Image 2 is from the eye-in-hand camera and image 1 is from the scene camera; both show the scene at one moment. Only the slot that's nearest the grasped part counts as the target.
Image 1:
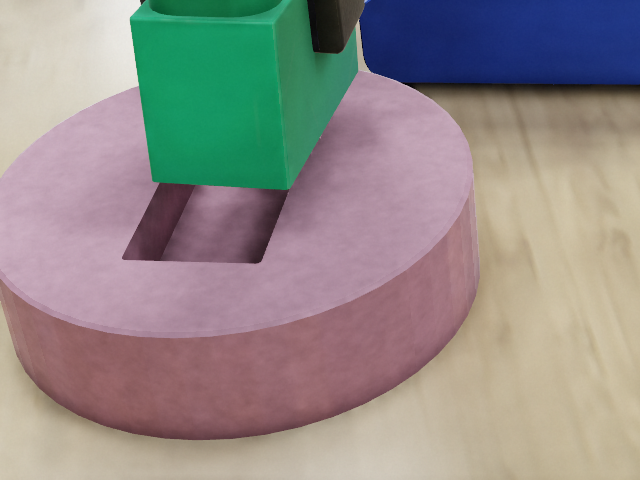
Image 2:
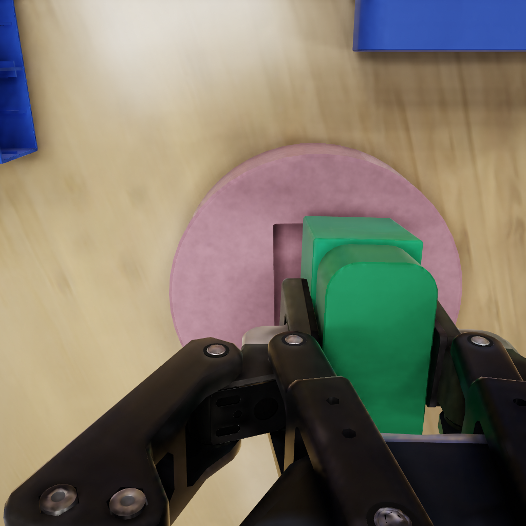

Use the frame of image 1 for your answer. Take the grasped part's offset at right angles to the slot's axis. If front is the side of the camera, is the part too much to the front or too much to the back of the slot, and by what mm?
Too much to the back, 2.1 mm.
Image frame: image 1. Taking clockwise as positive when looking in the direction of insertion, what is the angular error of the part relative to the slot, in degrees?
3°
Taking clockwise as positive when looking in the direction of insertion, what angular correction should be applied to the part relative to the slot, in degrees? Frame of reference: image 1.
-3°
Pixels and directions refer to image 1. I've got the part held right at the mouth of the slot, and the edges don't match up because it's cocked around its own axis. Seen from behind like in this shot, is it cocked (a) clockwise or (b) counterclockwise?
a
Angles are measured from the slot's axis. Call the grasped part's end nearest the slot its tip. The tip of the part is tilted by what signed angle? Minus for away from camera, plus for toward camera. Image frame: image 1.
+5°
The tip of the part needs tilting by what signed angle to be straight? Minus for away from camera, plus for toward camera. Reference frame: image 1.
-5°
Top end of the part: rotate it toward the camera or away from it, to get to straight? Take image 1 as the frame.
Toward
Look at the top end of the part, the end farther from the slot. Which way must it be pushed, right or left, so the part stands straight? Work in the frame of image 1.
Left
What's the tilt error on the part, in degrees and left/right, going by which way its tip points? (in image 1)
3° left
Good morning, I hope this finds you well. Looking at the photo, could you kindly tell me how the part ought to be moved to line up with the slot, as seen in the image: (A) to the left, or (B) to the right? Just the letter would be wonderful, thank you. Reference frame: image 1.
A
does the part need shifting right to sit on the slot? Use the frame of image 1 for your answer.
no
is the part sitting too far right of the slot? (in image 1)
yes
